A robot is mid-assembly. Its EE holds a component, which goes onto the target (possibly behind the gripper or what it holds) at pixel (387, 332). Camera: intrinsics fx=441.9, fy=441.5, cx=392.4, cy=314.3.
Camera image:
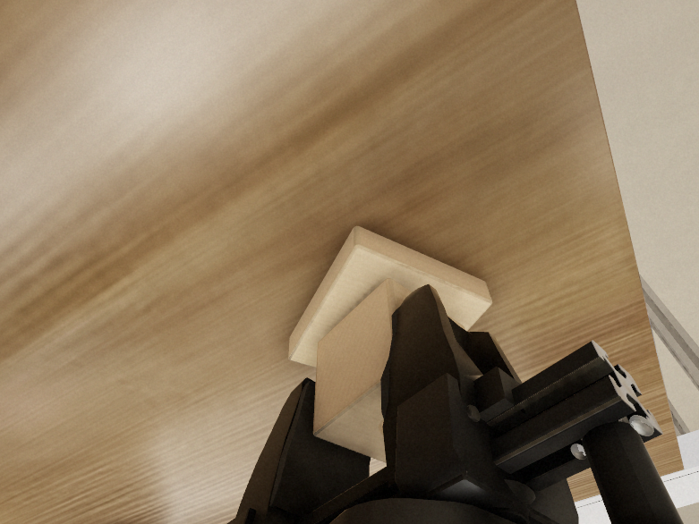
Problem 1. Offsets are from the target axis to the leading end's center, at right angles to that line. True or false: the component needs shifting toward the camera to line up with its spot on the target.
False
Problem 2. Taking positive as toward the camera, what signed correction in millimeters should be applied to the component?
-1.9 mm
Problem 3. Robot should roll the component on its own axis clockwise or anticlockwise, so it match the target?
anticlockwise
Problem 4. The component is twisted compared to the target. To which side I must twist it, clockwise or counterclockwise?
Counterclockwise
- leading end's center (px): x=391, y=335
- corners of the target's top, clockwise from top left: x=356, y=243, x=495, y=302, x=409, y=395, x=285, y=360
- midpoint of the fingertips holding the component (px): x=381, y=359
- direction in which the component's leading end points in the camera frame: [-0.09, -0.68, 0.73]
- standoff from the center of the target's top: 3.1 mm
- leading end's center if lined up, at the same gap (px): x=388, y=340
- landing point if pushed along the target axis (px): x=390, y=327
